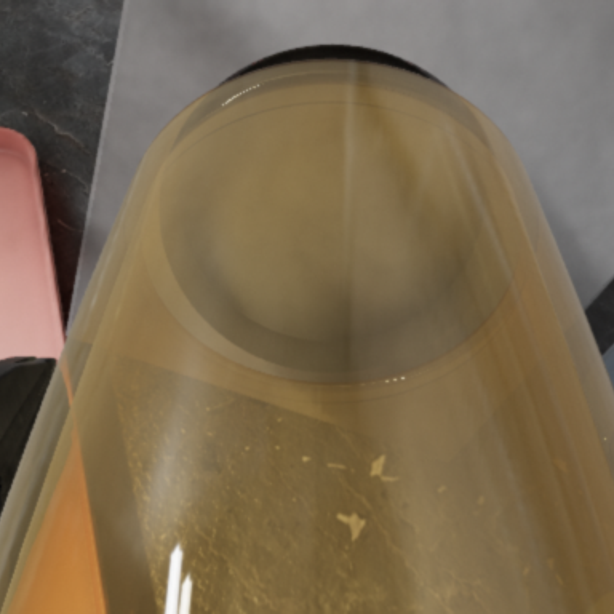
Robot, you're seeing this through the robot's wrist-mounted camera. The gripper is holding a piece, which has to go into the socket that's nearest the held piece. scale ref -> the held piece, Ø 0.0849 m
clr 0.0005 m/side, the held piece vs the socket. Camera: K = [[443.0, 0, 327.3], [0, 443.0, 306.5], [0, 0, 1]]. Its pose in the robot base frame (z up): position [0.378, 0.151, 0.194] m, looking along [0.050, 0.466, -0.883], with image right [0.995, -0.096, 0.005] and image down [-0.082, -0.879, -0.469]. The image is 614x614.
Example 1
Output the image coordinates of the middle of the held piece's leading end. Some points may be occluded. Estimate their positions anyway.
[330, 272]

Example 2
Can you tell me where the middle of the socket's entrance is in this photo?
[331, 241]

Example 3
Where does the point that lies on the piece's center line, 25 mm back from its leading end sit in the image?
[330, 362]

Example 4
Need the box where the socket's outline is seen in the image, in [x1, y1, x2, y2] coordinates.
[159, 45, 503, 372]

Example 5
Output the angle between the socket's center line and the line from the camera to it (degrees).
23

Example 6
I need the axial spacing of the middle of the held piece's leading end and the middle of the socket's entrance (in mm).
18

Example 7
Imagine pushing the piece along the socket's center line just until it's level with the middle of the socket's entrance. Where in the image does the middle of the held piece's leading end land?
[330, 240]

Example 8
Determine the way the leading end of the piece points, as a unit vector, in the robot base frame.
[0.10, 0.95, -0.31]

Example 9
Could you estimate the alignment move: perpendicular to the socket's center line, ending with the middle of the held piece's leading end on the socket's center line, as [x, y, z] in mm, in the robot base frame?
[0.2, -0.2, -0.3]

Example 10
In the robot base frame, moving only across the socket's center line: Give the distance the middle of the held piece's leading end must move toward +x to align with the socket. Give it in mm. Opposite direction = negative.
0

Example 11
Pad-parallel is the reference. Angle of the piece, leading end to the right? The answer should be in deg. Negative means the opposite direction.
-1

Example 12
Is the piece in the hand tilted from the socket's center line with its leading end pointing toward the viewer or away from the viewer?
toward

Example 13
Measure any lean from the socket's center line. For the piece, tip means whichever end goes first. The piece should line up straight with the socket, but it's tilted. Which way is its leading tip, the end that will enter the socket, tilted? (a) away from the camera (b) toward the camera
b

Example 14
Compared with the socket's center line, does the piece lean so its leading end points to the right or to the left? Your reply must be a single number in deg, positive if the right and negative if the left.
0

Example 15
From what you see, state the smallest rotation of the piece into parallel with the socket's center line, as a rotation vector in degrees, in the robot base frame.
[-13, 1, 0]
